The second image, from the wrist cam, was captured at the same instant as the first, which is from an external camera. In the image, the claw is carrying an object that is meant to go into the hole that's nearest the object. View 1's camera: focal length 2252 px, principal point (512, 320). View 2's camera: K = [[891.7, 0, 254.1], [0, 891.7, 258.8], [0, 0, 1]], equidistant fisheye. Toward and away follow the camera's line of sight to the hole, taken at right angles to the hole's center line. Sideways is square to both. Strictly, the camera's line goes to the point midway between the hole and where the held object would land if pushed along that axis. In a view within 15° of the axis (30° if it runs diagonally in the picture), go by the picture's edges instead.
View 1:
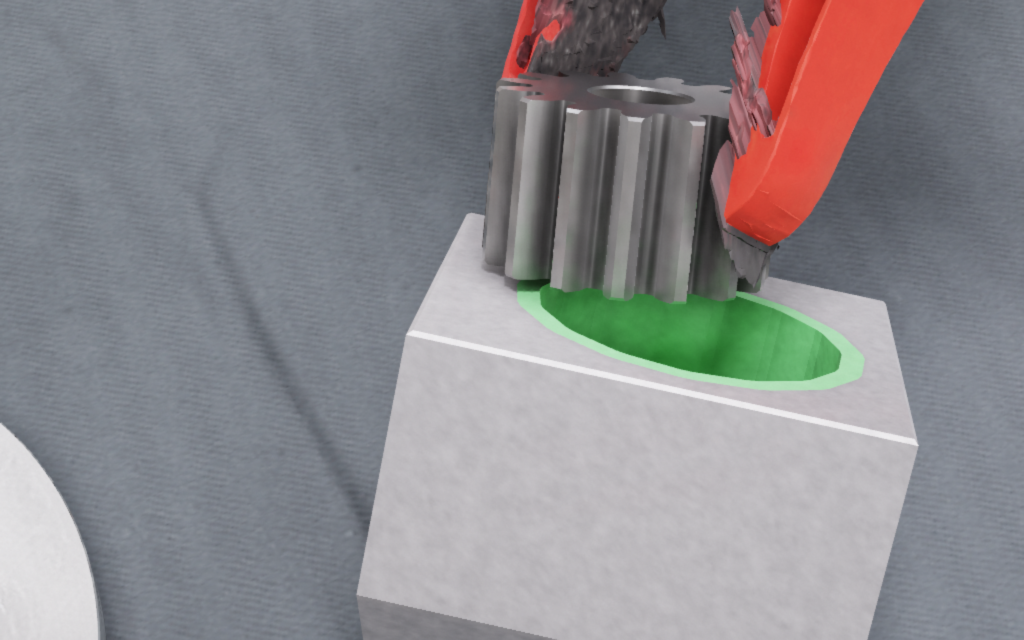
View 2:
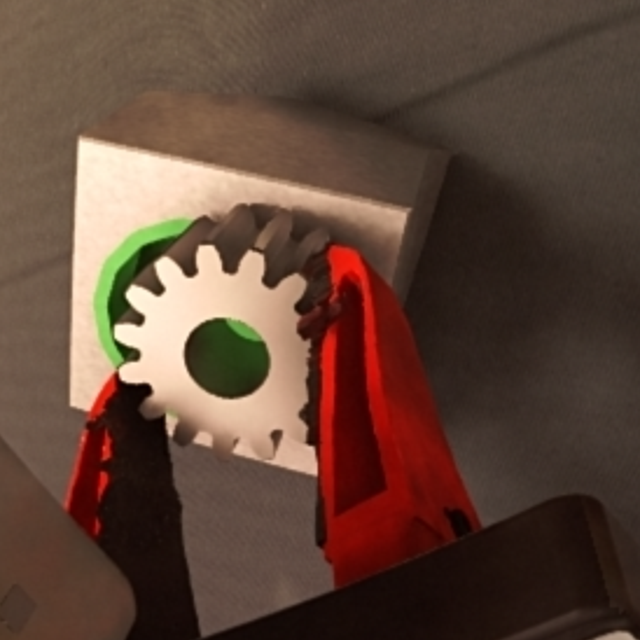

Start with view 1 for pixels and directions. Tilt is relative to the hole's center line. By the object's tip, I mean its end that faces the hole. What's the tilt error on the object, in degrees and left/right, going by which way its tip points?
6° right

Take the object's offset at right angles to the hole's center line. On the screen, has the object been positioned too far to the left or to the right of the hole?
It has been positioned too far to the left.

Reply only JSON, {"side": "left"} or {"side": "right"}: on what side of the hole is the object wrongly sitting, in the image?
{"side": "left"}

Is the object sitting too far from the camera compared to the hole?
Yes

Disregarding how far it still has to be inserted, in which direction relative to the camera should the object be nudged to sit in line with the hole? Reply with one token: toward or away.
toward

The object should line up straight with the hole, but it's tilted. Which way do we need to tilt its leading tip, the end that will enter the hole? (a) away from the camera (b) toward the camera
a

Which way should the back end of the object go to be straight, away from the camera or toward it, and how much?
Toward the camera, 2 degrees.

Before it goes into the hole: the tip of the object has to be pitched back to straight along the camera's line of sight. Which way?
Away from the lens
